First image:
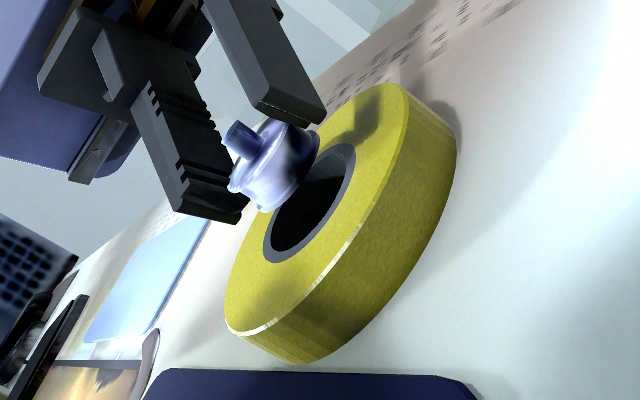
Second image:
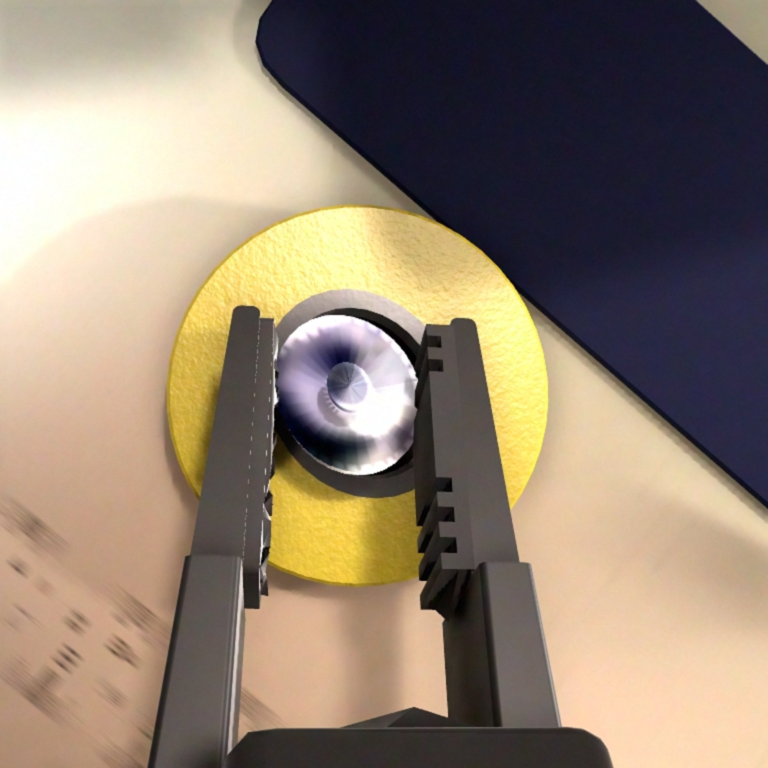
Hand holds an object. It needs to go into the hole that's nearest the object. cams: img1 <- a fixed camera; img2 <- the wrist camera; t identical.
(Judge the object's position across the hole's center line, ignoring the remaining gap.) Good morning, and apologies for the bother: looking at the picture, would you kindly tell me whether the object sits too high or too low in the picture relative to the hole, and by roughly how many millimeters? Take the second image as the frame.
Too low, by 1.6 mm

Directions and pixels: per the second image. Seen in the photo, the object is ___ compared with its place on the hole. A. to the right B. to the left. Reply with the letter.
B

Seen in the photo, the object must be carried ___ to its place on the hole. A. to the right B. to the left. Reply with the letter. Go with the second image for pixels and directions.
A
